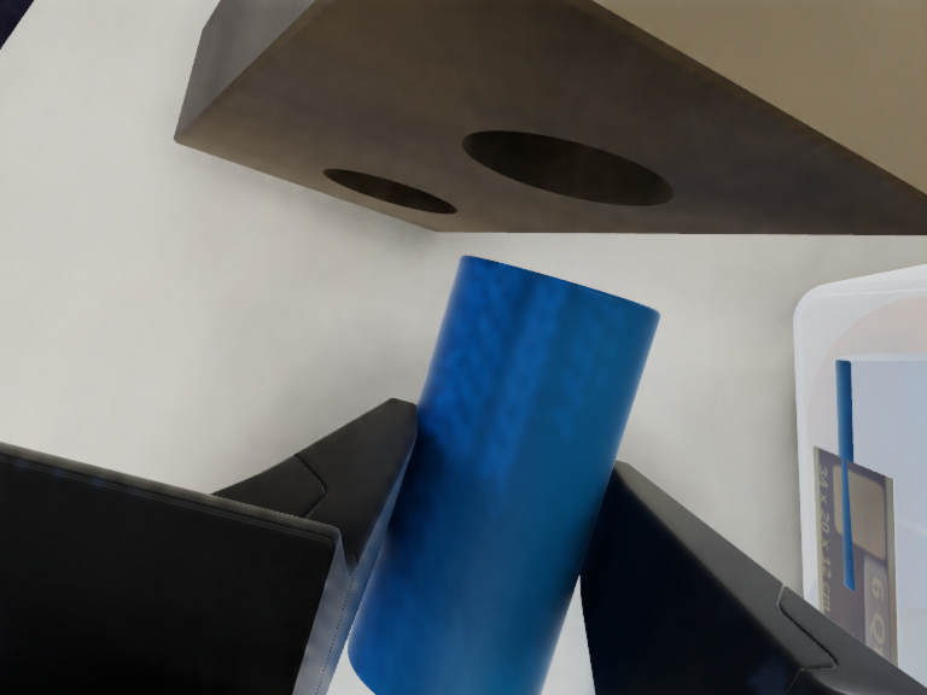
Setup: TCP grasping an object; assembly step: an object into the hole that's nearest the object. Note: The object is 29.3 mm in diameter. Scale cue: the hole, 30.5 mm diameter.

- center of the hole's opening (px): (565, 171)
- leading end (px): (559, 283)
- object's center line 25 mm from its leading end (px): (509, 449)
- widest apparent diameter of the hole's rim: 217 px
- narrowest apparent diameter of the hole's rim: 54 px
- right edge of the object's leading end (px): (660, 312)
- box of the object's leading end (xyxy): [461, 253, 661, 312]
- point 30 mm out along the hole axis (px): (509, 376)
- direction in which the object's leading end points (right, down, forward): [0.28, -0.96, -0.08]
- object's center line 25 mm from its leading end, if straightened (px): (513, 452)
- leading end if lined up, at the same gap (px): (536, 276)
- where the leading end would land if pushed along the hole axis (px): (588, 178)
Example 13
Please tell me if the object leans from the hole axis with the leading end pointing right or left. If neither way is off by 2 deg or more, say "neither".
neither
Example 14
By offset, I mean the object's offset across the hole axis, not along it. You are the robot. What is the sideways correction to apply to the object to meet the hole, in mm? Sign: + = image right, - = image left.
-3 mm
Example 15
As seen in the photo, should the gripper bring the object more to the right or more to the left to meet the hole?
It should bring it more to the left.
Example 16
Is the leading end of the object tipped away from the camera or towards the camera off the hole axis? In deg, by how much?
towards, 3.4 deg
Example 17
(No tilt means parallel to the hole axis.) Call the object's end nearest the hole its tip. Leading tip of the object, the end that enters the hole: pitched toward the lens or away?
Toward the lens
